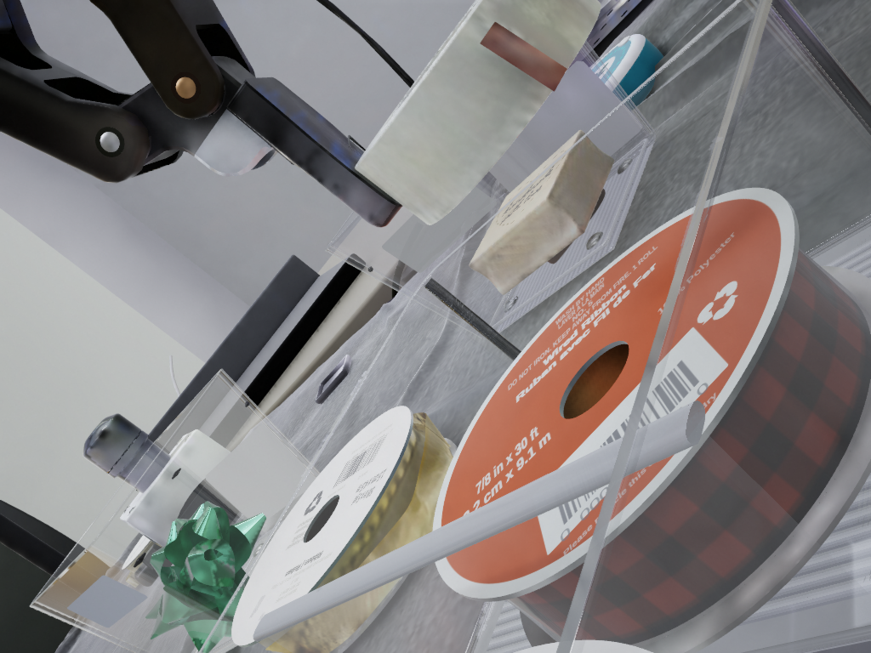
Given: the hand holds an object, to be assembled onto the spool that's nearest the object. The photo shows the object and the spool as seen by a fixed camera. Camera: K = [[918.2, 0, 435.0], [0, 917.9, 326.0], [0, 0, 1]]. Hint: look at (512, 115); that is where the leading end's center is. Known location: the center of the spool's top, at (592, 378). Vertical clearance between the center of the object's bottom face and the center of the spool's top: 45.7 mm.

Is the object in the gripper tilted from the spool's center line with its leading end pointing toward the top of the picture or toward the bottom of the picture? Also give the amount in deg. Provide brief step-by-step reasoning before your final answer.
Leading end at (512, 115)
10 mm back along its center line: (472, 83)
If it were straight, that would be at (473, 81)
The difference has a component of 2.5 px toward the bottom of the picture
At about 5.34 px/mm, that's 2.5 / 5.34 = 0.5 mm
Its tail end leans asin(0.5 / 10) = 3° that way, so its leading end points toward the top of the picture
=> 3 degrees up
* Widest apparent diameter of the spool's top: 513 px
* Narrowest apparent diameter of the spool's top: 191 px
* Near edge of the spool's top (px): (667, 477)
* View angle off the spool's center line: 69 degrees
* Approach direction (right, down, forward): [0.76, 0.62, 0.20]
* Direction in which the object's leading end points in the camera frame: [0.79, 0.58, 0.19]
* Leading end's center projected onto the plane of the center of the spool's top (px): (680, 264)
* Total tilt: 3 degrees
